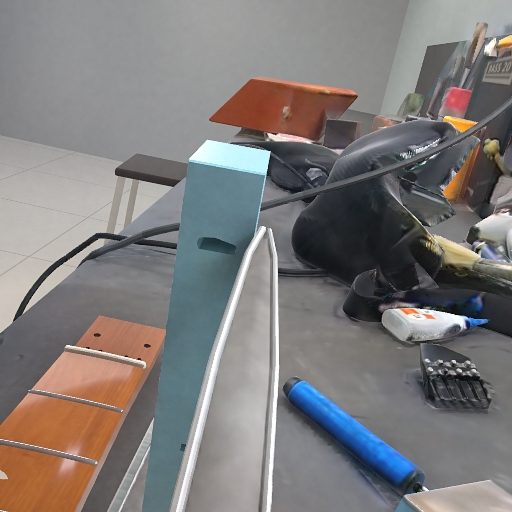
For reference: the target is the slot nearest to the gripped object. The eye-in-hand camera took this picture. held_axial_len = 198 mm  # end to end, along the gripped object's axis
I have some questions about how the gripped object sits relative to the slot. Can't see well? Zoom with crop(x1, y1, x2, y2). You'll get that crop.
crop(160, 140, 380, 360)
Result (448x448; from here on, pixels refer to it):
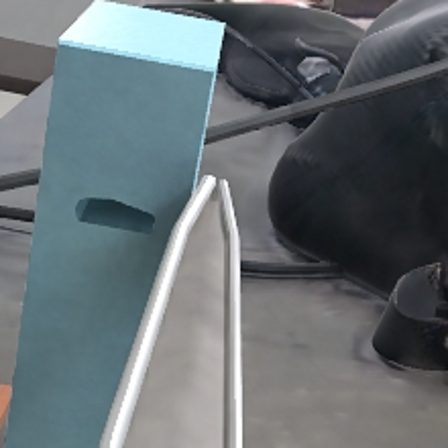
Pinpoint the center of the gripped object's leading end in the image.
[214, 182]
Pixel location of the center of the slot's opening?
[115, 213]
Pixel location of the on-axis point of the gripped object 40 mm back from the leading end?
[177, 420]
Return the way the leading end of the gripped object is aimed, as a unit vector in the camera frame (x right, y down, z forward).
[0.08, -0.47, 0.88]
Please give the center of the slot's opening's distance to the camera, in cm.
12.3 cm
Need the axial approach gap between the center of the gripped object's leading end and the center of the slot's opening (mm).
0.9 mm
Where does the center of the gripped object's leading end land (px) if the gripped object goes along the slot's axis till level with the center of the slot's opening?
[214, 179]
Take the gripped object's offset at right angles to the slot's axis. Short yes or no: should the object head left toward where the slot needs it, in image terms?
Yes
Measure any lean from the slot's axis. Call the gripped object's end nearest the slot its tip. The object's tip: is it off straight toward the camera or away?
Toward, by 9°.
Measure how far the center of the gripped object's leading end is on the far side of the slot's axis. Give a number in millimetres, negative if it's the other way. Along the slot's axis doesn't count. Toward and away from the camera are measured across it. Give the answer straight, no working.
-6.4
